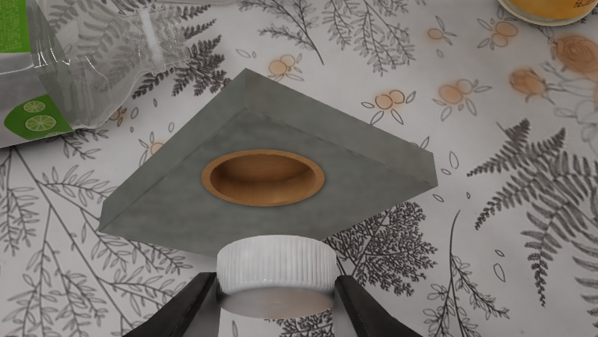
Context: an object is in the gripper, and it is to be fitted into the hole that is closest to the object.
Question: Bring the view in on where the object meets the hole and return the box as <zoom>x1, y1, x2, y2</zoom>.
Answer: <zoom>130, 37, 430, 337</zoom>
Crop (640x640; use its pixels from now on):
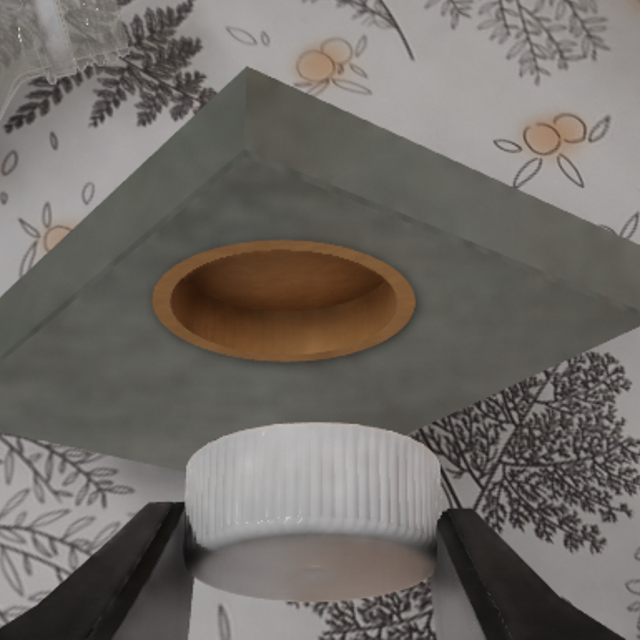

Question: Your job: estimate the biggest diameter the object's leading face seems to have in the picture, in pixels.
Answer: 253 px

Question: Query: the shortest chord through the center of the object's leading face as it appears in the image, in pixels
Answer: 91 px

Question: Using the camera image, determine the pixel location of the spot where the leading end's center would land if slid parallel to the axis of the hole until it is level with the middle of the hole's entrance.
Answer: [313, 279]

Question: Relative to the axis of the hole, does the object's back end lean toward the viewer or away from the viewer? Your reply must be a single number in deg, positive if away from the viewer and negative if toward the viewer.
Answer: -1.4

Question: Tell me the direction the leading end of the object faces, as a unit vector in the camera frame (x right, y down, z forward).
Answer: [-0.02, -0.87, 0.50]

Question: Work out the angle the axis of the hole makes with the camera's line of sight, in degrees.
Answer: 62.6 degrees

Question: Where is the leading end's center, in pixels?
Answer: [313, 471]

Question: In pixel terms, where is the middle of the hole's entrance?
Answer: [284, 306]

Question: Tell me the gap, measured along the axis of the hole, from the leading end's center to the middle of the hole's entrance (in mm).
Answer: 28.4 mm

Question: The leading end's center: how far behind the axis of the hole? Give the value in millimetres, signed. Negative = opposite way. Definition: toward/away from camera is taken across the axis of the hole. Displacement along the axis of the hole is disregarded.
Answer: -8.4
